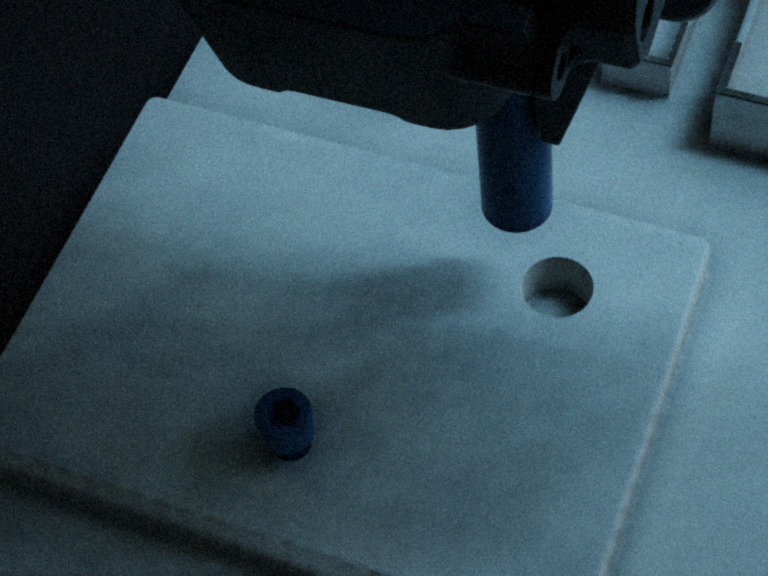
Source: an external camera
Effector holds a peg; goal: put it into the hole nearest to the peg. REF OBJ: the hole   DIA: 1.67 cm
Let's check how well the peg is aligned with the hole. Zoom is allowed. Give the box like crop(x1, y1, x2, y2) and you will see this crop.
crop(260, 0, 630, 370)
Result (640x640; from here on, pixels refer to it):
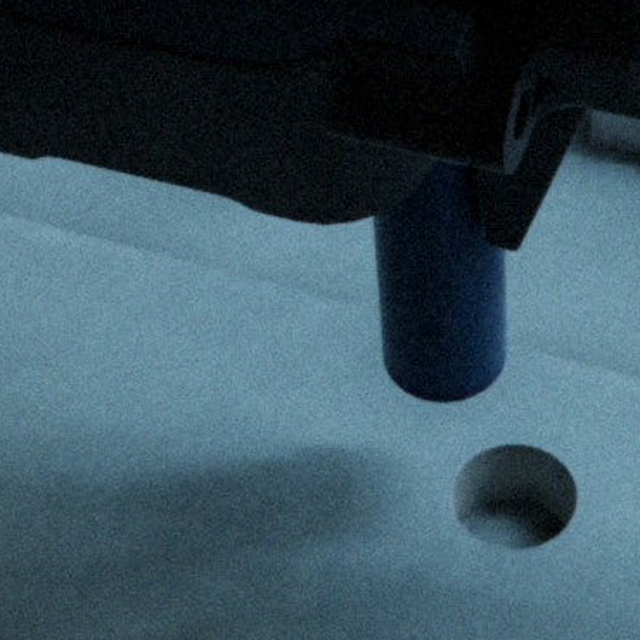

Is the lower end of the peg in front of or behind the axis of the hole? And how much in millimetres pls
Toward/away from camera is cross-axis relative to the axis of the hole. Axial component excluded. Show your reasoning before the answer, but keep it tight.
Bottom at (444,354), hole at (513,495)
Gap along the axis ≈ 25.8 mm
Pushed straight in, it lands at (447,464)
Its miss has a component of 32.2 px away from the viewer
Scale that way ≈ 6.11 px/mm
Offset = 32.2 / 6.11 = 5.3 mm
Final answer: behind, 5.3 mm

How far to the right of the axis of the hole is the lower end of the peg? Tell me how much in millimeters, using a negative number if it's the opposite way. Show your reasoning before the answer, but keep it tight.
Bottom at (444,354), hole at (513,495)
Gap along the axis ≈ 25.8 mm
Pushed straight in, it lands at (447,464)
Its miss has a component of 66.6 px to the left
Scale that way ≈ 7.34 px/mm
Offset = 66.6 / 7.34 = 9.1 mm
Final answer: -9.1

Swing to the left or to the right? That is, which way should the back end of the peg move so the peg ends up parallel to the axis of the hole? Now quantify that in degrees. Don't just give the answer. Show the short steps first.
Bottom at (444,354)
30 mm back along its center line: (438,208)
If it were straight, that would be at (441,210)
The difference has a component of 2.7 px to the left
At about 8.25 px/mm, that's 2.7 / 8.25 = 0.3 mm
Its back end leans asin(0.3 / 30) = 1° that way, so its bottom points to the right
Final answer: right, 1°
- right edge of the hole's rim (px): (576,495)
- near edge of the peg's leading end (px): (444,404)
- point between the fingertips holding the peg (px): (449,201)
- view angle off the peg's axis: 36°
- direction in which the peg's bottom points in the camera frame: [0.09, 0.55, 0.83]
